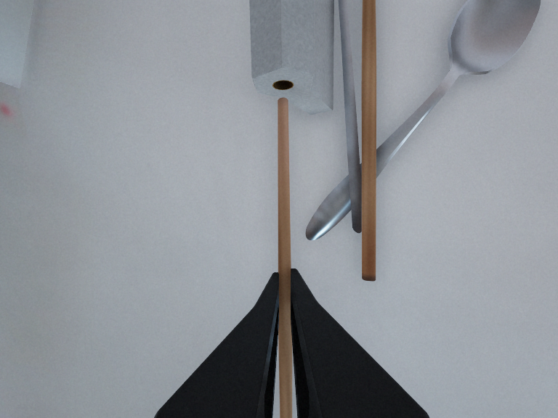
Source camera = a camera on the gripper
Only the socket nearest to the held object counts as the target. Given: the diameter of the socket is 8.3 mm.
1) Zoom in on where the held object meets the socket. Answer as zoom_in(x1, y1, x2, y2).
zoom_in(220, 50, 330, 160)
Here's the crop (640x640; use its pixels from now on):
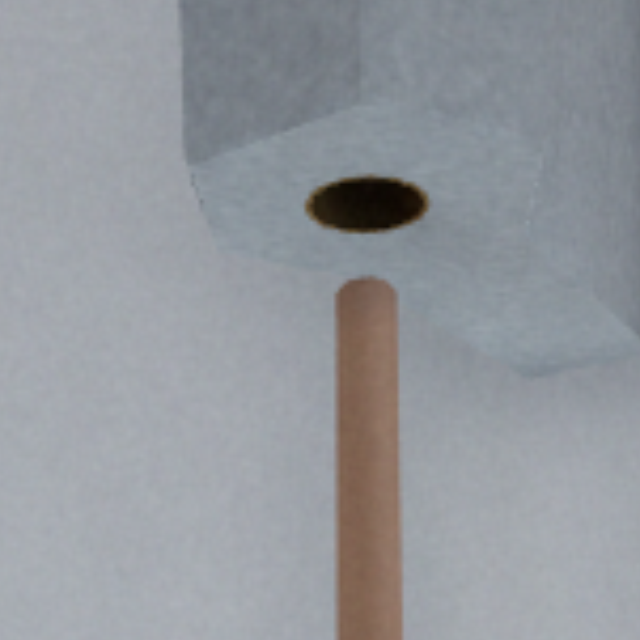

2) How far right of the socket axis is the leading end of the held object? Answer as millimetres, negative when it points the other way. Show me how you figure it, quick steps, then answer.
Leading end at (366, 283), socket at (367, 206)
Gap along the axis ≈ 5.3 mm
Pushed straight in, it lands at (365, 207)
Its miss has a component of 2.0 px left
Scale that way ≈ 13.64 px/mm
Offset = 2.0 / 13.64 = 0.1 mm
So: -0.1

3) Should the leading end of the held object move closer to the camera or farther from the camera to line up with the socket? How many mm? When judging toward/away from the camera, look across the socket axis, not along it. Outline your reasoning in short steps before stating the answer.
Leading end at (366, 283), socket at (367, 206)
Gap along the axis ≈ 5.3 mm
Pushed straight in, it lands at (365, 207)
Its miss has a component of 1.9 px farther from the camera
Scale that way ≈ 6.24 px/mm
Offset = 1.9 / 6.24 = 0.3 mm
So: 0.3 mm closer

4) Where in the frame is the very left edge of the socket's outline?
(309, 207)

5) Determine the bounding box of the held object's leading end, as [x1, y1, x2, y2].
[335, 274, 397, 291]

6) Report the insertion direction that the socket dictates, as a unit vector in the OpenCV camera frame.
[-0.02, -0.99, -0.11]

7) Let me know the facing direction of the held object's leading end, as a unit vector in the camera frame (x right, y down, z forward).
[-0.01, -0.98, -0.22]

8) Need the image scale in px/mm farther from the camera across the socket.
6.3
